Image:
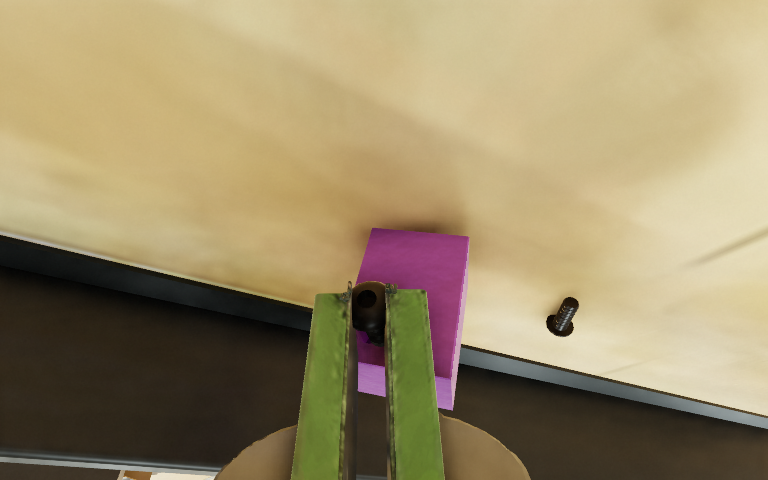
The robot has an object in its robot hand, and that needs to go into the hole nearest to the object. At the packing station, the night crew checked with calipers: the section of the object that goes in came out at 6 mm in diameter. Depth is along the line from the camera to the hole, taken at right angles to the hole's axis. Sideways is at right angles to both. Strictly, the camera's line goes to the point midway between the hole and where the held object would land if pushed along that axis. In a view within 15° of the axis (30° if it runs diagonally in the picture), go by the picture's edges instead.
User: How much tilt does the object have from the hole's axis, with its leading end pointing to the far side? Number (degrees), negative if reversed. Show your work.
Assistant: If it were straight, the object would be seen about 24° from end-on
It's seen about 23° from end-on
Its back end leans 24 - 23 = 1° to the near side, so its leading end points to the far side
Final answer: 1
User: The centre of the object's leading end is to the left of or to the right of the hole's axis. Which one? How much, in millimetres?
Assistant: 2.1 mm right
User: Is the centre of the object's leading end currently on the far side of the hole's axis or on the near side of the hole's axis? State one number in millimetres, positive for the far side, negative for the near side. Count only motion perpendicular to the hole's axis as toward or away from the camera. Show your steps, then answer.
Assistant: Leading end at [382, 336], hole at [369, 329]
Gap along the axis ≈ 6.0 mm
Pushed straight in, it lands at [385, 345]
Its miss has a component of 20.8 px to the near side
Scale that way ≈ 3.77 px/mm
Offset = 20.8 / 3.77 = 5.5 mm
Final answer: -5.5
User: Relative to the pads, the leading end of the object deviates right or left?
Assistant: right
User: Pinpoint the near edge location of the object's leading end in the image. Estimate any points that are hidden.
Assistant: [387, 347]
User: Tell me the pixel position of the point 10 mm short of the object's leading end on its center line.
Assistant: [374, 318]
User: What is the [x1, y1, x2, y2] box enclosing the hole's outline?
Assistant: [356, 316, 383, 343]
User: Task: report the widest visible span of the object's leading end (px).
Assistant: 26
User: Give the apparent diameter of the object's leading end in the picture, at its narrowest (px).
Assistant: 24
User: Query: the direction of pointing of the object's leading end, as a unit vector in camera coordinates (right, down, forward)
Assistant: [0.15, 0.56, 0.81]
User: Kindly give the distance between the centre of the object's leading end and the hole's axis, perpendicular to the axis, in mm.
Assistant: 5.9
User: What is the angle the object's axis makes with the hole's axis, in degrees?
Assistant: 1
